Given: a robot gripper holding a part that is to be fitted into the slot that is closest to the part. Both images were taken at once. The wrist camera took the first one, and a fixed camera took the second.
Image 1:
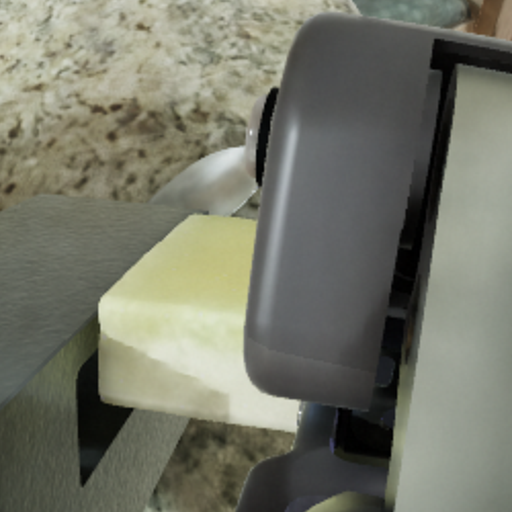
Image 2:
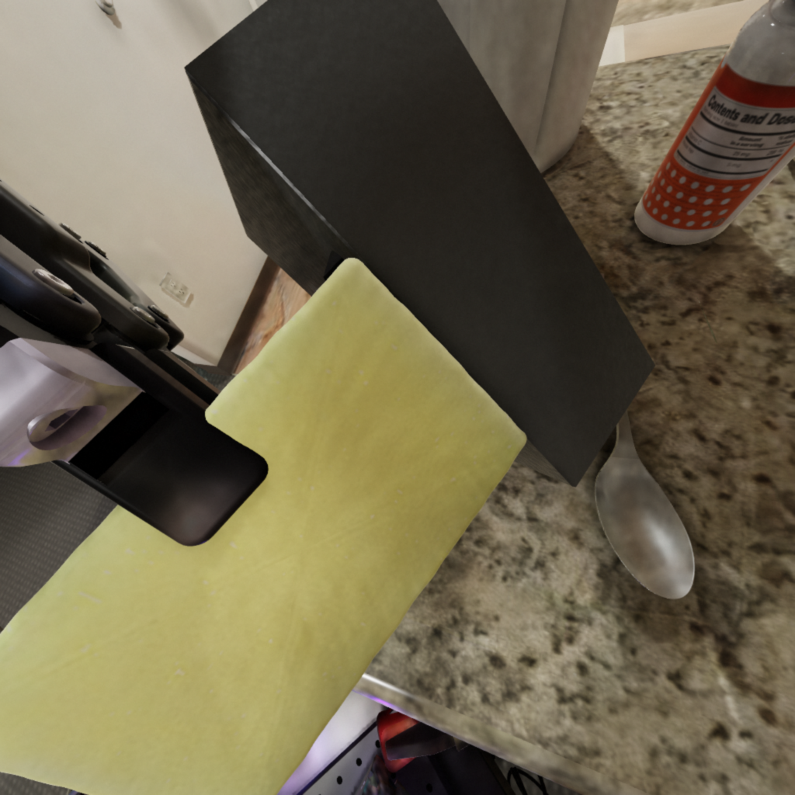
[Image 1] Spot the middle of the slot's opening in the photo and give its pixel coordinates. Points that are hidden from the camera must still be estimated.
(134, 359)

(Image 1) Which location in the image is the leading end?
(146, 292)

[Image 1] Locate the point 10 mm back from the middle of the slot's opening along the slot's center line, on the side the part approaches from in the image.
(175, 365)

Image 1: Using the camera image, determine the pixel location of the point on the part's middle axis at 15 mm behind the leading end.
(209, 300)

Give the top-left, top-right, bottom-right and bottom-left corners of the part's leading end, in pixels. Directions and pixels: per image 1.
(92, 297), (186, 212), (181, 289), (94, 403)

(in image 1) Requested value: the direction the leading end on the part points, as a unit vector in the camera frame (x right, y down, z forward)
[-0.99, -0.14, -0.04]

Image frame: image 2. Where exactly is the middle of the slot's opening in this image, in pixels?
(411, 349)

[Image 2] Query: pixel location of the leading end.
(438, 358)

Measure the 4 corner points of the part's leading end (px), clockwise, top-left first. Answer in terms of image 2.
(356, 249), (533, 435), (486, 423), (343, 280)

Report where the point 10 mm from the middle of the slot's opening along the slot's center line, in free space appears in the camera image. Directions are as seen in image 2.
(392, 371)

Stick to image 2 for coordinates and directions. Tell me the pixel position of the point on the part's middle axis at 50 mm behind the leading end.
(322, 499)

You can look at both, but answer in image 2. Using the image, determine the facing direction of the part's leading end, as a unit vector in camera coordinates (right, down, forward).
[0.63, -0.77, 0.15]

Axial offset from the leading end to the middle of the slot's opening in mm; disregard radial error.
1.1 mm

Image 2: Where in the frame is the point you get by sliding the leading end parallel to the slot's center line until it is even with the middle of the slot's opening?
(440, 355)

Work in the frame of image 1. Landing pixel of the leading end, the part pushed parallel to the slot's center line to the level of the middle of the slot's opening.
(141, 291)

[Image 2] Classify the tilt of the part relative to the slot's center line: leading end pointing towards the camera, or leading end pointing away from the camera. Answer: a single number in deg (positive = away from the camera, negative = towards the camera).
0

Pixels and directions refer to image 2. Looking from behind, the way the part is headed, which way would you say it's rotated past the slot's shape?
Counterclockwise.

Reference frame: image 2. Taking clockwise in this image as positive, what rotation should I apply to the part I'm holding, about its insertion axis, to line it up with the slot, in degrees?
+2°

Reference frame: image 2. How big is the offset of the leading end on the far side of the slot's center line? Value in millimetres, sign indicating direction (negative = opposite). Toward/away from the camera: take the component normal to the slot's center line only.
-13.4

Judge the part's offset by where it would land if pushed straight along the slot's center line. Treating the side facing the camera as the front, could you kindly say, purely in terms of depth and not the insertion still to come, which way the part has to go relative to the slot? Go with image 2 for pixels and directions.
Toward the back
